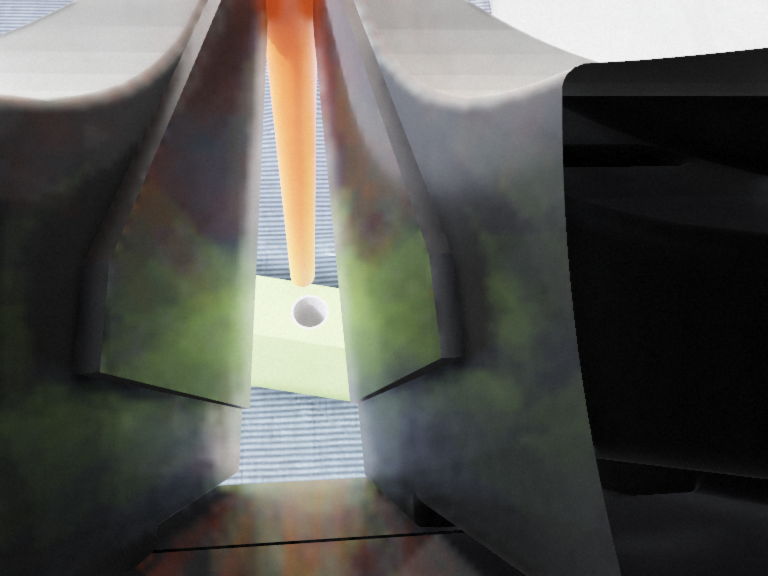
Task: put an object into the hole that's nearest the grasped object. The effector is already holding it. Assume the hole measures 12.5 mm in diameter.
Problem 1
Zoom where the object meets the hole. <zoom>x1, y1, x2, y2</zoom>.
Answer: <zoom>240, 230, 370, 360</zoom>
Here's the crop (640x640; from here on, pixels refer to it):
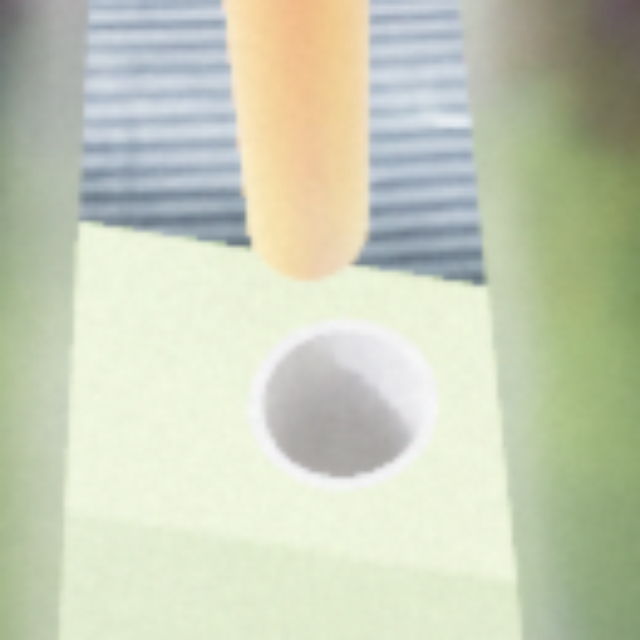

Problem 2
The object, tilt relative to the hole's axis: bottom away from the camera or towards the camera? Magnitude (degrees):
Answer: 13° away

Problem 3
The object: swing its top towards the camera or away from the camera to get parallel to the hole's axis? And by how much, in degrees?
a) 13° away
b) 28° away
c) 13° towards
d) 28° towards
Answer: a

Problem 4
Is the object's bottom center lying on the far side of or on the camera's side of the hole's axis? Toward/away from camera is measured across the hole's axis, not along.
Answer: Far side

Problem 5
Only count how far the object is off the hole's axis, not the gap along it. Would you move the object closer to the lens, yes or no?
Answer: Yes

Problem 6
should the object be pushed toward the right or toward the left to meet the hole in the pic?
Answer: toward the right
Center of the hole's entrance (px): [343, 403]
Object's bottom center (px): [308, 225]
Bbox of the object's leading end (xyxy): [249, 170, 366, 282]
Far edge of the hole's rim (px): [337, 330]
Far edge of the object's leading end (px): [303, 169]
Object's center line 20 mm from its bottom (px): [304, 143]
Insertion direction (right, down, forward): [-0.06, 0.46, 0.89]
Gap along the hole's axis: 24.0 mm
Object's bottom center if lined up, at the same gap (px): [332, 257]
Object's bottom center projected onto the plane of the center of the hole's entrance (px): [321, 374]
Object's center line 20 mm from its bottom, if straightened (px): [295, 82]
